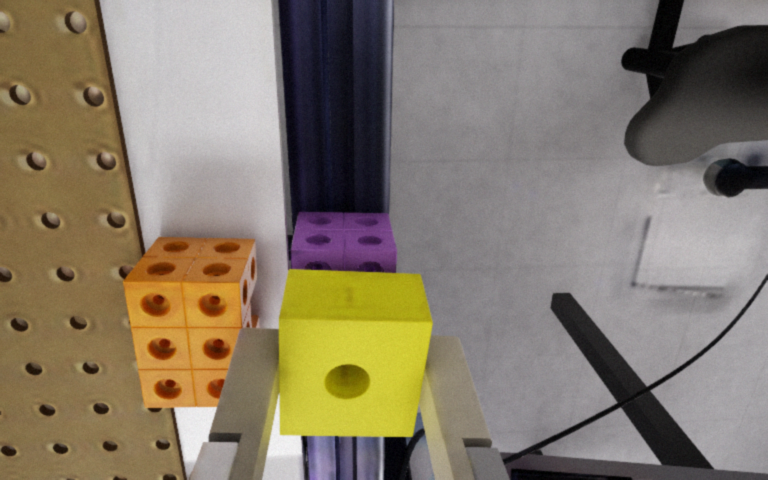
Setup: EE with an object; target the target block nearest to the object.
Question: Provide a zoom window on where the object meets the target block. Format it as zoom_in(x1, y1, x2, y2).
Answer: zoom_in(240, 200, 460, 420)
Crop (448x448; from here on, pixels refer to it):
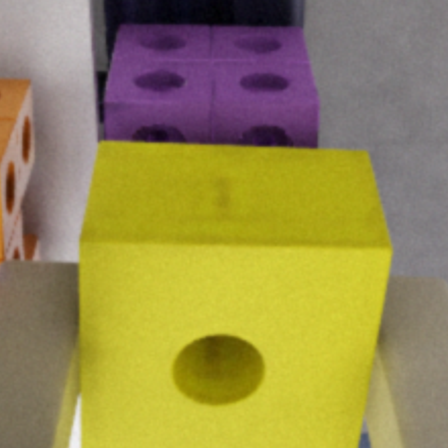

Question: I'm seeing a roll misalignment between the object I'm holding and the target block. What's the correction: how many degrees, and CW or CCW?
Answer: 2° CCW

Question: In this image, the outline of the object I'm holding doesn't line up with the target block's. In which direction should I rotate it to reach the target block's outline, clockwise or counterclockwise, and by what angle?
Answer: Counterclockwise, 2°.

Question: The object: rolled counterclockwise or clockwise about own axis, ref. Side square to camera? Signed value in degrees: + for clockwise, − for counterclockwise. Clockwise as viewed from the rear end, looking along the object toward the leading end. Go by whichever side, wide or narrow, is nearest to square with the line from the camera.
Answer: 4

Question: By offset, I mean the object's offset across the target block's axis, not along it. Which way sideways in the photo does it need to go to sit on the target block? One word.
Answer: left

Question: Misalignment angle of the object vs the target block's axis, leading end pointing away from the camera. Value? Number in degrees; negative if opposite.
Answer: -3

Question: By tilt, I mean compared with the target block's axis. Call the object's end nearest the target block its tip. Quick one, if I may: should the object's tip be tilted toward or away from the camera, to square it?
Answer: Away
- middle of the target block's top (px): [209, 235]
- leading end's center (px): [226, 260]
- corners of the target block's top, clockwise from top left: [100, 99], [322, 102], [304, 354], [108, 356]
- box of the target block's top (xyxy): [100, 99, 322, 356]
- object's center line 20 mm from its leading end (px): [227, 330]
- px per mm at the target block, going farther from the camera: 4.2
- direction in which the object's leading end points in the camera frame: [-0.07, -0.46, 0.88]
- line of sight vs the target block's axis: 33 degrees
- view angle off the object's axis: 37 degrees
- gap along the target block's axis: 8.6 mm
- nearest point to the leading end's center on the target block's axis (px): [210, 260]
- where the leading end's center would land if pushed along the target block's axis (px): [225, 235]
